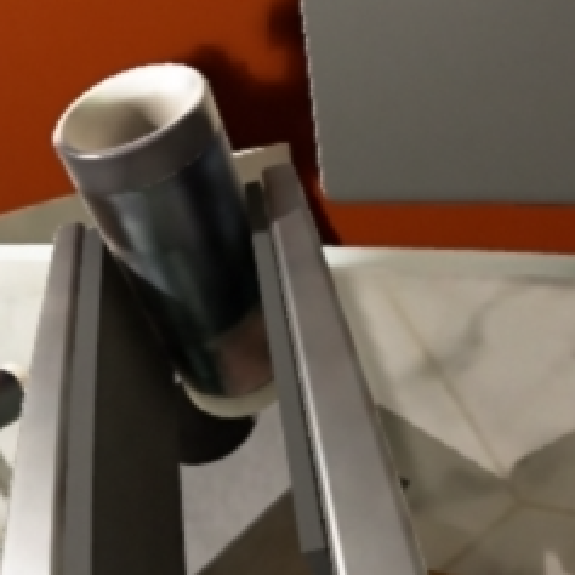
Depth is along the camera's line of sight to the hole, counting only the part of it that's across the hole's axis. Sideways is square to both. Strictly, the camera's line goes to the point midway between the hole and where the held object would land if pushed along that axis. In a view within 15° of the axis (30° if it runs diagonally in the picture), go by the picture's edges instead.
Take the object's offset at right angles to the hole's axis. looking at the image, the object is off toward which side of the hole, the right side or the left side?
the right side

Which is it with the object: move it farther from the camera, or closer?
Move it farther from the camera, 14 mm.

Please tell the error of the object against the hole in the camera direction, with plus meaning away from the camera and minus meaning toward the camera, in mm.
-14 mm

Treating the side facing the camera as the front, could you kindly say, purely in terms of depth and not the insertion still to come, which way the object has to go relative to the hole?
Toward the back

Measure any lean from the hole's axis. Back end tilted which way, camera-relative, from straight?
Toward the camera.
